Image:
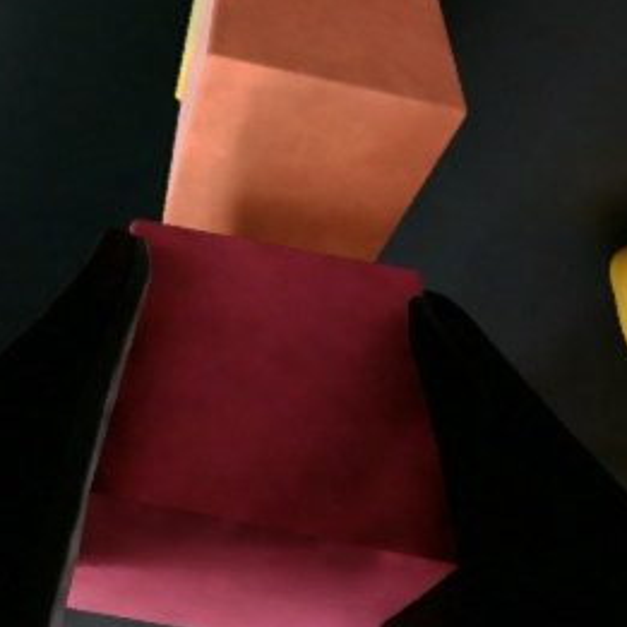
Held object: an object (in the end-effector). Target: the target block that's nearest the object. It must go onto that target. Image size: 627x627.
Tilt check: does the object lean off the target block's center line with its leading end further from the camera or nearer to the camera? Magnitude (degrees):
1.4° further
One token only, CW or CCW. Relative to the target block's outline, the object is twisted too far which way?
CCW
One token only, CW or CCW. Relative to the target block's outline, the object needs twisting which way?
CW
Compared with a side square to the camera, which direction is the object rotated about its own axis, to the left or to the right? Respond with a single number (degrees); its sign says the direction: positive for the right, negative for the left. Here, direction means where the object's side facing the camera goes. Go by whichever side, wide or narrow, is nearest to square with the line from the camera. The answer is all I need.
9.2
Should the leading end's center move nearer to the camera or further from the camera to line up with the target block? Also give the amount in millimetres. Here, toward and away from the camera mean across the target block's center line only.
10.6 mm nearer
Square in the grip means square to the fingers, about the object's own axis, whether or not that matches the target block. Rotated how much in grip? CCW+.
+2.1°
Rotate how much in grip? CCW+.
-2.1°
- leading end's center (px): [250, 323]
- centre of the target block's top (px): [298, 179]
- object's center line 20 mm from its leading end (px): [240, 457]
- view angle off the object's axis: 53.3°
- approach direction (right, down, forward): [0.11, -0.73, 0.67]
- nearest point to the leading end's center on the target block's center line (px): [298, 277]
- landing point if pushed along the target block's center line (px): [255, 228]
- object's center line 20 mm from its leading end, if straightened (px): [243, 459]
